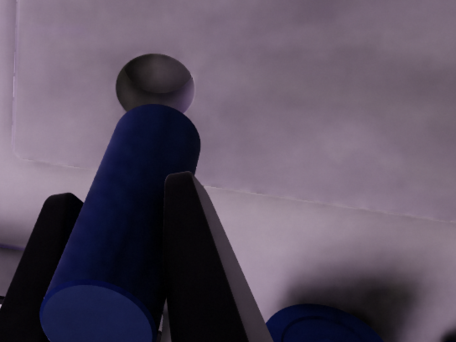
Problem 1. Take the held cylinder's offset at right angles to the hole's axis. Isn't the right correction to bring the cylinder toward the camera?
No

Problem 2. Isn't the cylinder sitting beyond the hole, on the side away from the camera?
No

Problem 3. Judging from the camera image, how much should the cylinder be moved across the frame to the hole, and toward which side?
1.8 mm toward the left

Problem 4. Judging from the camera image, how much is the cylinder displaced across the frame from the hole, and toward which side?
1.8 mm toward the right

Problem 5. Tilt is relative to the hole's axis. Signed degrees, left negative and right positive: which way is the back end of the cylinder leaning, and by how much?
-6°

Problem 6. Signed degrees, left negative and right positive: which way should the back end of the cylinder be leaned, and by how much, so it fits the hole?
+6°
